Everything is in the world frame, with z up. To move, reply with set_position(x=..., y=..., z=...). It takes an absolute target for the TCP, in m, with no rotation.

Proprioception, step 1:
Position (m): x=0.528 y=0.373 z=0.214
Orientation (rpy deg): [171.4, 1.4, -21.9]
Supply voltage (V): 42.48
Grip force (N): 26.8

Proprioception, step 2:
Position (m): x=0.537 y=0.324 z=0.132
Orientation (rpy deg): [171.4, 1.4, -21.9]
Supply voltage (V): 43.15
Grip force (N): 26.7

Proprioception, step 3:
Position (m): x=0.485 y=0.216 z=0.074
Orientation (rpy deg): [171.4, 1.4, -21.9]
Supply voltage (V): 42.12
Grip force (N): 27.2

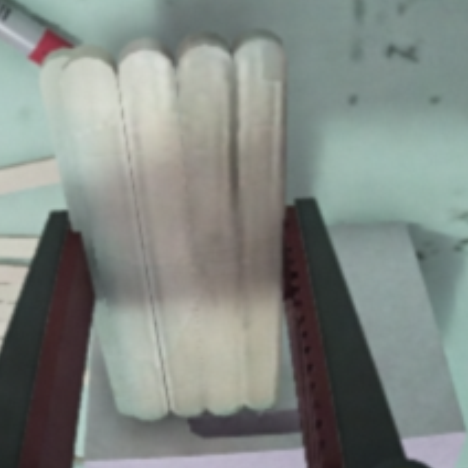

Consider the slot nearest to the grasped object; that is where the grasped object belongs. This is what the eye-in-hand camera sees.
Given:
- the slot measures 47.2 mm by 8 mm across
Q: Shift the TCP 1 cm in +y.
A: set_position(x=0.485, y=0.226, z=0.074)

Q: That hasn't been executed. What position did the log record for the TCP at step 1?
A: x=0.528 y=0.373 z=0.214

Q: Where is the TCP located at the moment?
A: x=0.485 y=0.216 z=0.074
